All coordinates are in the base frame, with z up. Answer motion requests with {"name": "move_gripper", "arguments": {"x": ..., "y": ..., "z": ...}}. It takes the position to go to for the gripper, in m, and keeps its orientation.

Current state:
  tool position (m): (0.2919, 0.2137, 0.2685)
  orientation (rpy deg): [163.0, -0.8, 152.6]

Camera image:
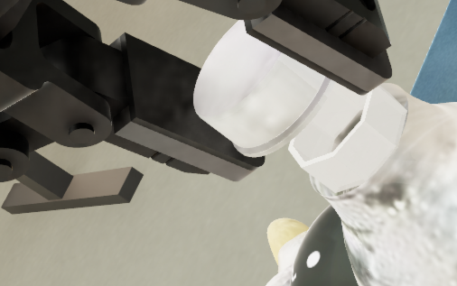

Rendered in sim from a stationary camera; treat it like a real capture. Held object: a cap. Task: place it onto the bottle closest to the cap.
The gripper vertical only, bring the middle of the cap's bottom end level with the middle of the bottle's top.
{"name": "move_gripper", "arguments": {"x": 0.2919, "y": 0.2137, "z": 0.2552}}
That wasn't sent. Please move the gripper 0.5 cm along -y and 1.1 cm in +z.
{"name": "move_gripper", "arguments": {"x": 0.2919, "y": 0.2087, "z": 0.2795}}
